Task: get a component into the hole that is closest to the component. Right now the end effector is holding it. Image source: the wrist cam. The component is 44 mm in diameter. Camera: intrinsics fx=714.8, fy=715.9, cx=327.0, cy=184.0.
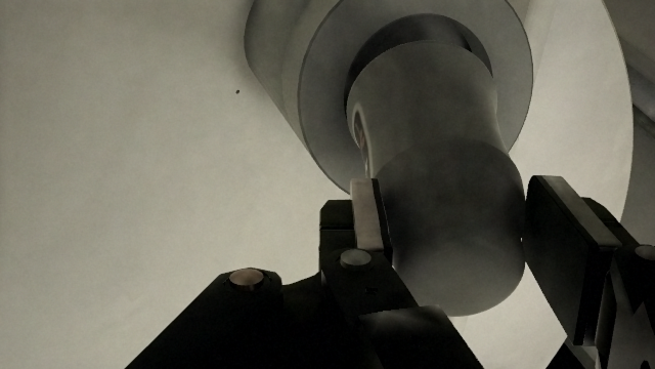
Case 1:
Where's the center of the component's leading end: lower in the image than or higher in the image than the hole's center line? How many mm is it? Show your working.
Leading end at [420, 106], hole at [420, 94]
Gap along the axis ≈ 9.2 mm
Pushed straight in, it lands at [410, 99]
Its miss has a component of 4.8 px down in the image
Scale that way ≈ 3.21 px/mm
Offset = 4.8 / 3.21 = 1.5 mm
So: lower, 1.5 mm

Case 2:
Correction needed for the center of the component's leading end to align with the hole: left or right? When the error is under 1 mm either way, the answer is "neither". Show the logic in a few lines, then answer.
Leading end at [420, 106], hole at [420, 94]
Gap along the axis ≈ 9.2 mm
Pushed straight in, it lands at [410, 99]
Its miss has a component of 9.5 px left
Scale that way ≈ 3.09 px/mm
Offset = 9.5 / 3.09 = 3.1 mm
So: right

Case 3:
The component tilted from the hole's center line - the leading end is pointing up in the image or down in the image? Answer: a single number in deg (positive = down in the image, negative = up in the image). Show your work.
Leading end at [420, 106]
50 mm back along its center line: [448, 219]
If it were straight, that would be at [496, 157]
The difference has a component of 63.4 px down in the image
At about 3.99 px/mm, that's 63.4 / 3.99 = 15.9 mm
Its back end leans asin(15.9 / 50) = 19° that way, so its leading end points up in the image
So: -19

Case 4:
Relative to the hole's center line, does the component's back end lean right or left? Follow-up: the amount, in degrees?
left, 11 degrees

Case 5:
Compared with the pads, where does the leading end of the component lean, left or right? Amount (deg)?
left, 1 degree

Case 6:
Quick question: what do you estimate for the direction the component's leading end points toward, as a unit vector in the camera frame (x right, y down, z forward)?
[-0.03, -0.62, 0.78]

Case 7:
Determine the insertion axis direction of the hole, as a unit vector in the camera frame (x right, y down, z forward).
[-0.23, -0.33, 0.91]
